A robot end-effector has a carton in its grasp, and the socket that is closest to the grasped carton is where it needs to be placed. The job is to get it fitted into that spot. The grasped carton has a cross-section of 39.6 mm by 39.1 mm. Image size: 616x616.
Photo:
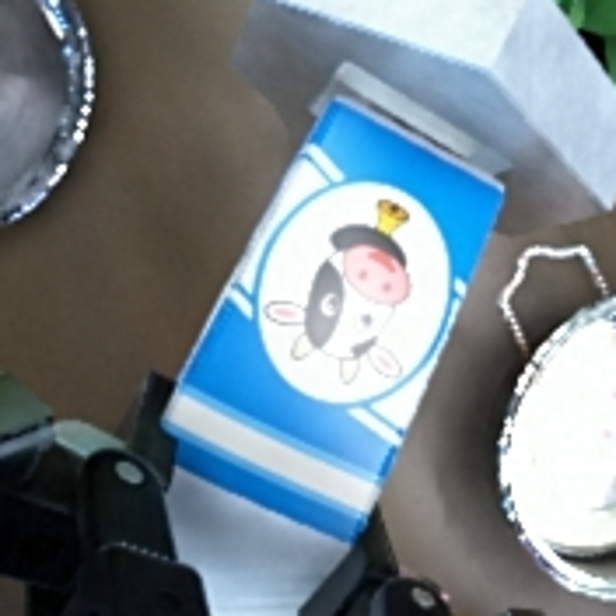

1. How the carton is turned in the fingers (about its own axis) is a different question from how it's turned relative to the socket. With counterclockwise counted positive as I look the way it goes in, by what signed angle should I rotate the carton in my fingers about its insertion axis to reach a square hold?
-7°

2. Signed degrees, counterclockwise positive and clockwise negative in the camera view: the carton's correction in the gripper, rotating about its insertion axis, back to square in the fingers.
-7°

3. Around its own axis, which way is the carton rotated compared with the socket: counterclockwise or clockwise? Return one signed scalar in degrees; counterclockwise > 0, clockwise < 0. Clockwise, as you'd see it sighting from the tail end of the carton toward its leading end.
+3

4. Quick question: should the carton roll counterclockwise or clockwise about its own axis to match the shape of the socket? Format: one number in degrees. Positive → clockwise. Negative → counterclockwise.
+3

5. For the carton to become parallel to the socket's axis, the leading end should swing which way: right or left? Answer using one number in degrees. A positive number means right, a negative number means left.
+2

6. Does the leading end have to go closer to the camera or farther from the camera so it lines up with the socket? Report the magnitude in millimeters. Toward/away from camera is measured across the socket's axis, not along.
Hard to tell from this view: probably between 7.0 mm closer and 4.0 mm farther. I'd look again from closer, or from another side.

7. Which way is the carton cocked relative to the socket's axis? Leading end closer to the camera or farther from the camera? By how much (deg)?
Farther, 8 degrees

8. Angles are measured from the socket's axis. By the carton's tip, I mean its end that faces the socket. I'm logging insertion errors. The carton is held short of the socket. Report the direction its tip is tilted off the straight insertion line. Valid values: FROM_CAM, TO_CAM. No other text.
FROM_CAM

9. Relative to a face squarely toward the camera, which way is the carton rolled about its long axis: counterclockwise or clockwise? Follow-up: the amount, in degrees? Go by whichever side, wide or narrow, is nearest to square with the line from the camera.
Clockwise, 8 degrees

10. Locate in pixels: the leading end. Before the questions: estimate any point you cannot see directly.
(396, 167)

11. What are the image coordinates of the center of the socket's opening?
(402, 135)

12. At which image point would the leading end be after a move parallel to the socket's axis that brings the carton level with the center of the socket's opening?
(411, 138)

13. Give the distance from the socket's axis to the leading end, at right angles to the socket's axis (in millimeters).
2.4 mm
